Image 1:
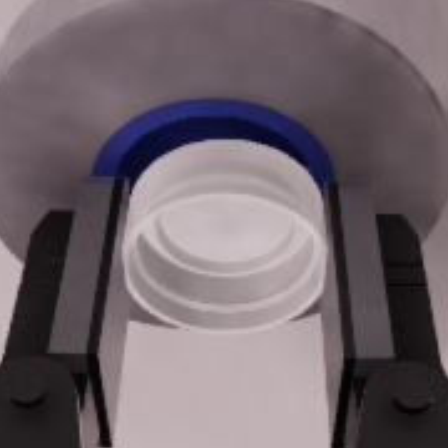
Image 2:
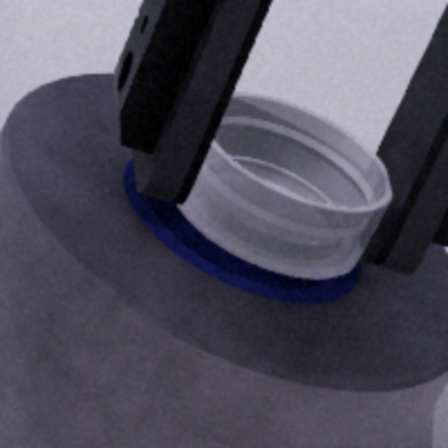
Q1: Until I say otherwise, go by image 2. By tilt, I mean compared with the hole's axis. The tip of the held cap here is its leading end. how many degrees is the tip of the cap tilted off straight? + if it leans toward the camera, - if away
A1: +2°

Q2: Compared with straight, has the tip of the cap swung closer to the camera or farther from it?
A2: closer

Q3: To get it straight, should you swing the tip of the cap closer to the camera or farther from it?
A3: farther

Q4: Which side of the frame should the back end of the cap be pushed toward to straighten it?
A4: Right

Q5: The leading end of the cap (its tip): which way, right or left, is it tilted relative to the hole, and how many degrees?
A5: Right, 2°

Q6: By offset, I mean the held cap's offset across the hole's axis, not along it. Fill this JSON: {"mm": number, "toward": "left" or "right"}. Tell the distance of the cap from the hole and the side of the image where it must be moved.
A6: {"mm": 2.7, "toward": "left"}

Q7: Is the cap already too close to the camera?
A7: Yes
